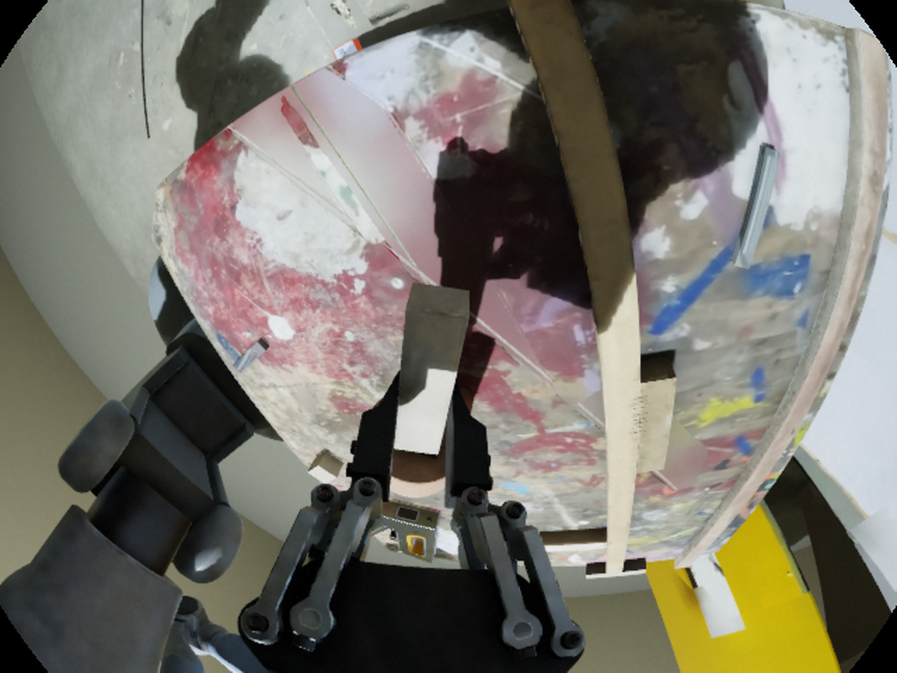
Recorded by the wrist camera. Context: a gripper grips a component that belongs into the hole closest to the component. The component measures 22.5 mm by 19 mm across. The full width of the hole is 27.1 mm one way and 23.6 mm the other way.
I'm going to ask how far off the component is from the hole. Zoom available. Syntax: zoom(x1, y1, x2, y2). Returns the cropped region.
zoom(280, 310, 500, 530)
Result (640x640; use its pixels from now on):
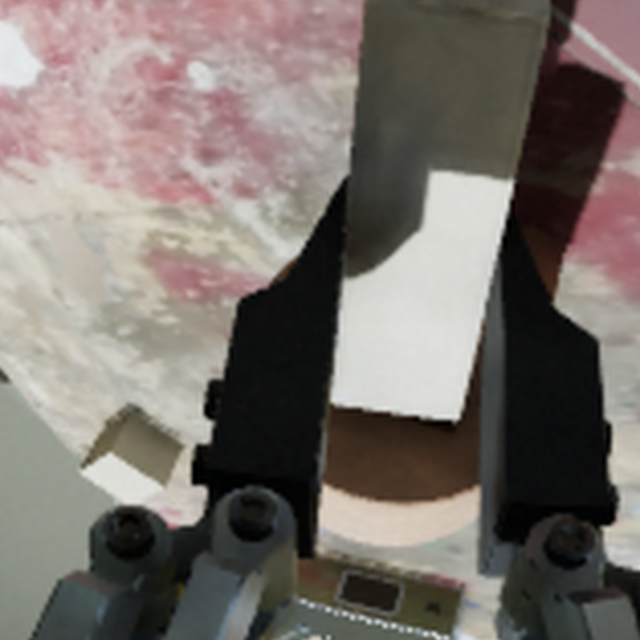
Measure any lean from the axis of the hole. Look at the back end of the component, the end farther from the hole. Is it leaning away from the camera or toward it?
Away
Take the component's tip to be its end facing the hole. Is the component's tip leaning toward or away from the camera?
It's leaning toward the camera.
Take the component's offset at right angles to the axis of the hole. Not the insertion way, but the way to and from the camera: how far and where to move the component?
4.5 mm farther from the camera
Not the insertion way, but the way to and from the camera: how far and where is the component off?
4.5 mm too close to the camera
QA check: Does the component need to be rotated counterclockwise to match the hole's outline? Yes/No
No
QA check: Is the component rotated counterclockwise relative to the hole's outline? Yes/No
Yes
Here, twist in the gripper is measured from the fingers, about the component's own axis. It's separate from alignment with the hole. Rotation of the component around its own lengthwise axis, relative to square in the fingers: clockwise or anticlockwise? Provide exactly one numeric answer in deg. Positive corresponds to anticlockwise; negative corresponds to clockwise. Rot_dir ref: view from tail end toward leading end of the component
-2.7
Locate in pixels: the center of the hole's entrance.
(400, 356)
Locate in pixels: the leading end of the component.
(400, 371)
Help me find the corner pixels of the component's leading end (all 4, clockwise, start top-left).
(345, 322), (465, 339), (459, 422), (330, 404)
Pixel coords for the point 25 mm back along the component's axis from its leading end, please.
(414, 279)
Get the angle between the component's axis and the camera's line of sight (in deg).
37.3°
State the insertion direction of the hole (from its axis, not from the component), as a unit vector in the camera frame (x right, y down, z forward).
[-0.13, 0.60, 0.79]
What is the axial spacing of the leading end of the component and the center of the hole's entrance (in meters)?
0.0041 m
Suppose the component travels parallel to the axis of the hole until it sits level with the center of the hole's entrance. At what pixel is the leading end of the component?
(399, 379)
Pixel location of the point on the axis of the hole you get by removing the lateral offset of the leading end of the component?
(401, 348)
